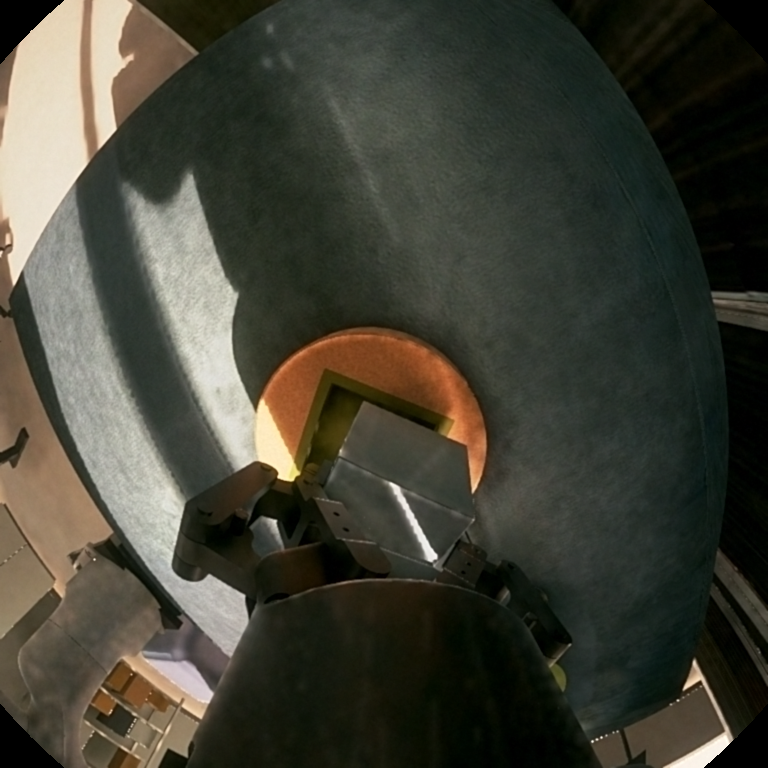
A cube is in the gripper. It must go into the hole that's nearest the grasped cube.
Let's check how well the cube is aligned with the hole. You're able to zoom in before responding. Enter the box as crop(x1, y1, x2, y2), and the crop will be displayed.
crop(240, 310, 550, 620)
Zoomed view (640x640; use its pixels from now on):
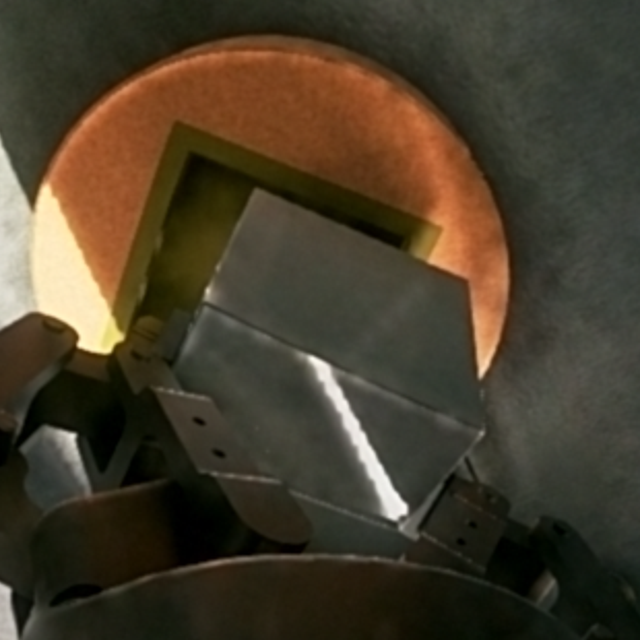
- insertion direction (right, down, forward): [0.10, -0.26, 0.96]
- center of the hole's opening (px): [258, 295]

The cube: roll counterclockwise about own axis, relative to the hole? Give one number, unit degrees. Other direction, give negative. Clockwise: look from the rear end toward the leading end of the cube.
-2
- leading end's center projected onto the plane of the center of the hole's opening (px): [318, 314]
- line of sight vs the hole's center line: 28 deg
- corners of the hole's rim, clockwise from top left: [188, 148], [413, 239], [321, 420], [123, 341]
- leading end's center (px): [316, 327]

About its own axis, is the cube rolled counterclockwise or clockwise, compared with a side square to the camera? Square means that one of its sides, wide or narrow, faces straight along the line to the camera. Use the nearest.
clockwise
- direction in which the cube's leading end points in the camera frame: [0.10, -0.28, 0.95]

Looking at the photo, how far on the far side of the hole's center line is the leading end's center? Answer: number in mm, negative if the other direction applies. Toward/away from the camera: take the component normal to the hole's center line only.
1

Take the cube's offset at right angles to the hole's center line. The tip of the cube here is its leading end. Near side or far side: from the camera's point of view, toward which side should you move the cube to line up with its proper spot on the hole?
Near side
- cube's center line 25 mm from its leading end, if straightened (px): [309, 370]
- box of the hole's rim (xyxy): [123, 148, 413, 420]

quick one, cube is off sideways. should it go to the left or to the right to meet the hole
to the left

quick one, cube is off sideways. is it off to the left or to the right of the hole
to the right

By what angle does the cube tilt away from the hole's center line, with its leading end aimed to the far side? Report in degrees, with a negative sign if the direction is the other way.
-1
